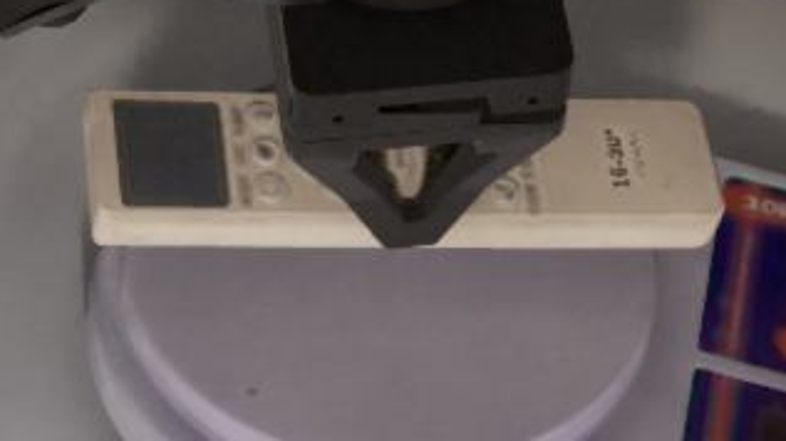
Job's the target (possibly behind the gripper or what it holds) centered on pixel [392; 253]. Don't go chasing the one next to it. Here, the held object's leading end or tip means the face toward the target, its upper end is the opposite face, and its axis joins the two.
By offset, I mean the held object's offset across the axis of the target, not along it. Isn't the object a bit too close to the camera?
Yes

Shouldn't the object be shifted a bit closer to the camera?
No

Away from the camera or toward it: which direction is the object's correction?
Away from the camera.

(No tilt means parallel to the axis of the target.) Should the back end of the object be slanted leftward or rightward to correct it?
It should be slanted leftward.

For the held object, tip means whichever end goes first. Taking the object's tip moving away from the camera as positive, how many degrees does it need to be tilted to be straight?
-5°
